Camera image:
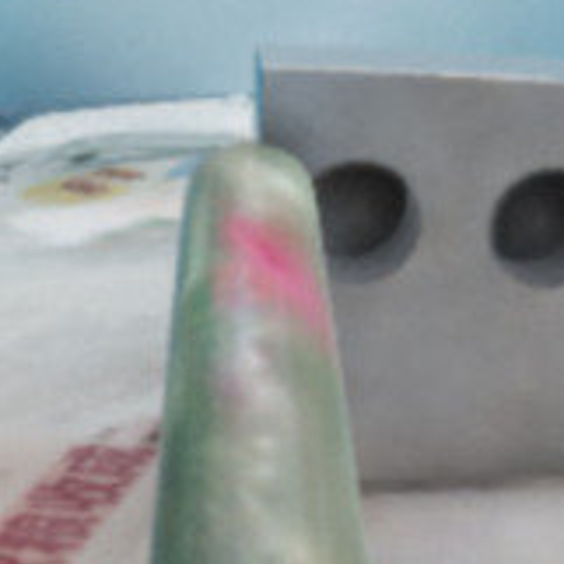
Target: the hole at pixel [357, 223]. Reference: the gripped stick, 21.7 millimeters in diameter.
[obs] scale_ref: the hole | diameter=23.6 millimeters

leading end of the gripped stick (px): [249, 202]
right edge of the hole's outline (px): [421, 221]
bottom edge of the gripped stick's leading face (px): [251, 261]
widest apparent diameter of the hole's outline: 129 px
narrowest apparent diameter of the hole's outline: 123 px
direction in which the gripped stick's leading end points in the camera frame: [-0.12, -0.53, 0.84]
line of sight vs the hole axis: 16°
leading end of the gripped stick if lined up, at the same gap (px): [367, 246]
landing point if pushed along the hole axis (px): [247, 183]
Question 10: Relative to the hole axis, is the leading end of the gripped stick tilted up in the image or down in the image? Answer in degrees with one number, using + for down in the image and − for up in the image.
-9
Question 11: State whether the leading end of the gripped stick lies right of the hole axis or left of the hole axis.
left
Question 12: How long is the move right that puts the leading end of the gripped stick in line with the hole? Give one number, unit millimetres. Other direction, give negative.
19.8
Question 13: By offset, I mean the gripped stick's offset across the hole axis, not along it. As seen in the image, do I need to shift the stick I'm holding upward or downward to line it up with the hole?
downward
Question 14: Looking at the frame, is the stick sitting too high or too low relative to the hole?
Too high
